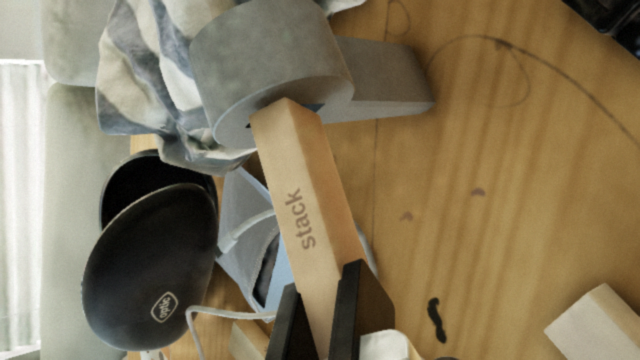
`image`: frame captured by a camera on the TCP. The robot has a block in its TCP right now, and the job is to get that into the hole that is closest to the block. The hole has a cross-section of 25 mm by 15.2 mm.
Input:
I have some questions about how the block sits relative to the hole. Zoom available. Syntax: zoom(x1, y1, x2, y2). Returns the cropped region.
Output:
zoom(110, 40, 430, 360)
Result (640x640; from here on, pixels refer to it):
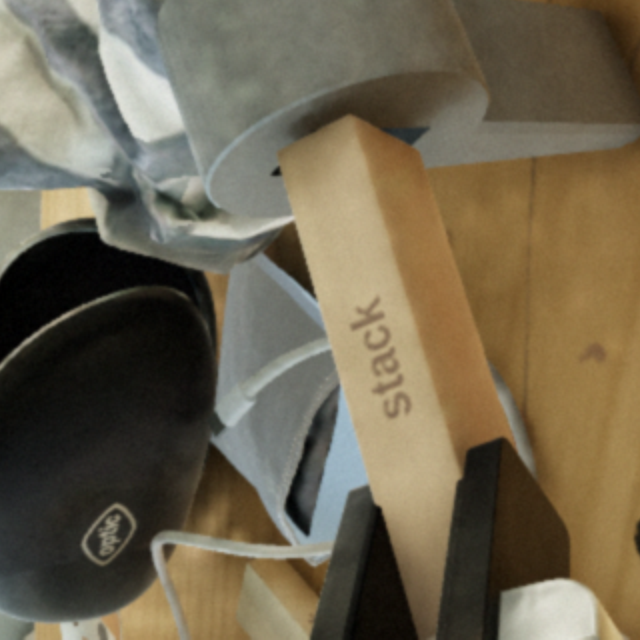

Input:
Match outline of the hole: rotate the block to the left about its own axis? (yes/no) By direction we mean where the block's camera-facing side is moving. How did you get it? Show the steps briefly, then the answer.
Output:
Across its leading end, its midline runs from [314, 167] to [387, 131]
Matched to the hole, that would run from [327, 170] to [373, 128]
So it's rolled about 27° to the right
Answer: Yes

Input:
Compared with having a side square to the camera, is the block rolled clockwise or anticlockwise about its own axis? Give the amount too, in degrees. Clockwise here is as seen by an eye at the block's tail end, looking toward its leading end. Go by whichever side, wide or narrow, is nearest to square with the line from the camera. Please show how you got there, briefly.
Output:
Across its leading end, its midline runs from [314, 167] to [387, 131]
Square to the camera, that would run from [307, 162] to [392, 137]
So it's rolled about 24° anticlockwise
Answer: Anticlockwise, 24°

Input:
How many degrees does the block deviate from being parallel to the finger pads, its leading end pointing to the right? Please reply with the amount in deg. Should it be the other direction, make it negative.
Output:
0

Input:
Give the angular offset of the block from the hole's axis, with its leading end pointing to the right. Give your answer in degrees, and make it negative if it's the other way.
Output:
4

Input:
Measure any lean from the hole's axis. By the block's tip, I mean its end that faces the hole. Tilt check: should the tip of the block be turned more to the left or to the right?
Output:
left

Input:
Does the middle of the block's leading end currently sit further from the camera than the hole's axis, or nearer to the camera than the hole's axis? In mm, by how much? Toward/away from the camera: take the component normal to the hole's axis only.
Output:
Nearer, 8.6 mm

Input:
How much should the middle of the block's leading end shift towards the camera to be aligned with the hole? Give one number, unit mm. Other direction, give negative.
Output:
-8.6

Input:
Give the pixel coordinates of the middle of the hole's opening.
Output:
[351, 151]

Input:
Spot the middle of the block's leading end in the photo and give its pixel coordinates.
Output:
[350, 149]

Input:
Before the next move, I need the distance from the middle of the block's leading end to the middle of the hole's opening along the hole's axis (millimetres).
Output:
3.2 mm

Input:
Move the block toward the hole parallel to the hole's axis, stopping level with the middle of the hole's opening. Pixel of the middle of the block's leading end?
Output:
[343, 132]

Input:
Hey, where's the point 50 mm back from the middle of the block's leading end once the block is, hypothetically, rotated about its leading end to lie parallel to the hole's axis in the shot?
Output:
[460, 441]
